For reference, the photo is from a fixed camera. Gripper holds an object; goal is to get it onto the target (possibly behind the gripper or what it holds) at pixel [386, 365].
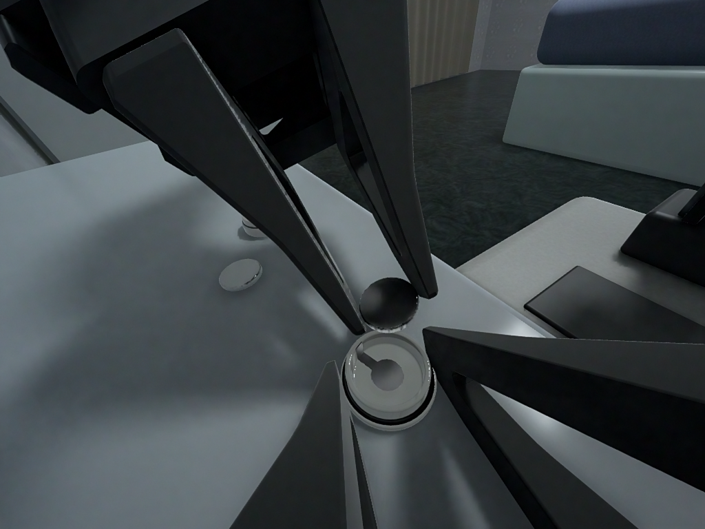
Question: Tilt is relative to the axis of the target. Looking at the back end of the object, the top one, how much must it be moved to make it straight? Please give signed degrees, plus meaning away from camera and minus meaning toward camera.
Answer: +8°

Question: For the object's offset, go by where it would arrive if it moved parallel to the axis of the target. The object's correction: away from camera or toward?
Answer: Toward the camera.

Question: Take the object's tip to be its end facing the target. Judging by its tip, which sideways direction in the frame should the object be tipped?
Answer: Left

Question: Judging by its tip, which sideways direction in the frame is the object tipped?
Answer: Right
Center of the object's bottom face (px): (389, 305)
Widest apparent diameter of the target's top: 88 px
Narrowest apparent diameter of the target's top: 83 px
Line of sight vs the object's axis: 32 deg
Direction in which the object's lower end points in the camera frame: [0.32, 0.61, 0.72]
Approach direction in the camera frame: [0.11, 0.73, 0.67]
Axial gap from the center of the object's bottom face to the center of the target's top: 3.9 mm
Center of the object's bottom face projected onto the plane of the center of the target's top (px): (389, 312)
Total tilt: 14 deg
